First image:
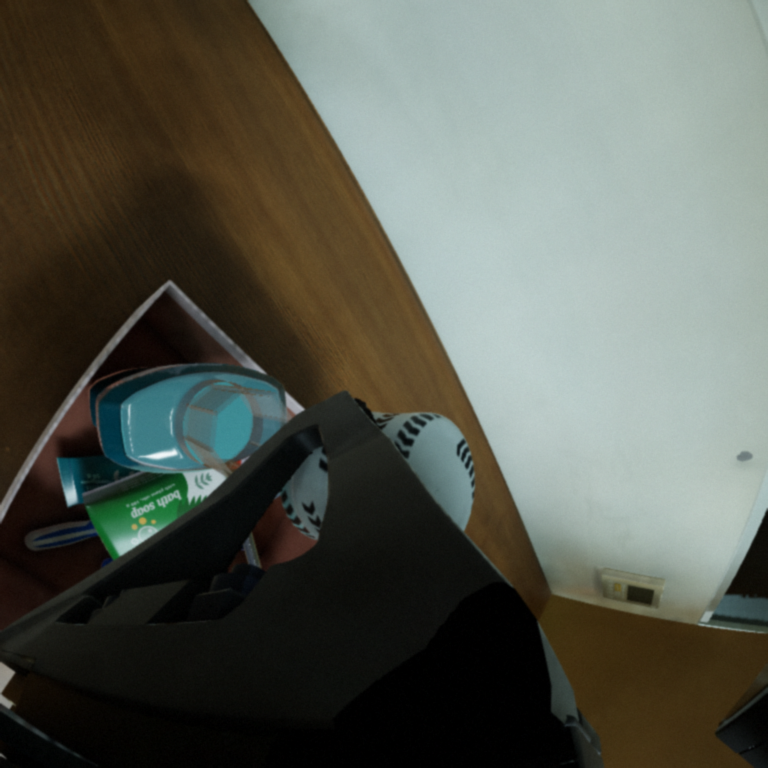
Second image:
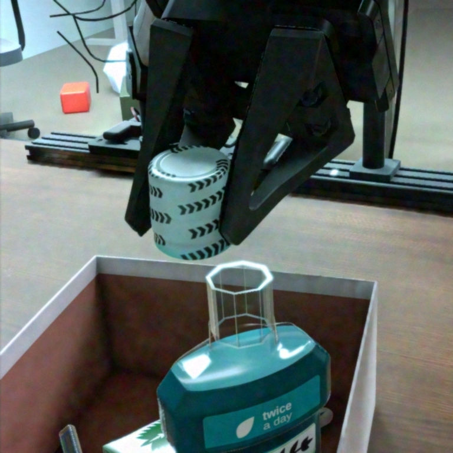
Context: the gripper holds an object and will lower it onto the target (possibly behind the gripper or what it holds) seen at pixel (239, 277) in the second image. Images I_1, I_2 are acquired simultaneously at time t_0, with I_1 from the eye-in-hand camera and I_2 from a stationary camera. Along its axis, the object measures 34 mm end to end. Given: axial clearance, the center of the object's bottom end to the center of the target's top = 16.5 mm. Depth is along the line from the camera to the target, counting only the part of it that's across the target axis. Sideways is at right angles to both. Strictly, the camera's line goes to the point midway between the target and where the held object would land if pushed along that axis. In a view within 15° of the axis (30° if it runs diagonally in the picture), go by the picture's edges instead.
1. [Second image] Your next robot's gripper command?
Swing the object's back end 7.2° away from the viewer, pivoting on its leading end. Shift the object 16.2 mm to the right and 4.8 mm toward the viewer. Then guide it straight on.
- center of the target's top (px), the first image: (253, 435)
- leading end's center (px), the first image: (330, 478)
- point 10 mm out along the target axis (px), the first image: (271, 441)
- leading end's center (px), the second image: (195, 238)
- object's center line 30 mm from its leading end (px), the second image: (190, 171)
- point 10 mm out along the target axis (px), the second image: (237, 255)
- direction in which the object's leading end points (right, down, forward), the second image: [0.04, 0.84, 0.53]
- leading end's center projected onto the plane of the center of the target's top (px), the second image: (198, 274)
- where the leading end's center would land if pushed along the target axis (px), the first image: (296, 466)
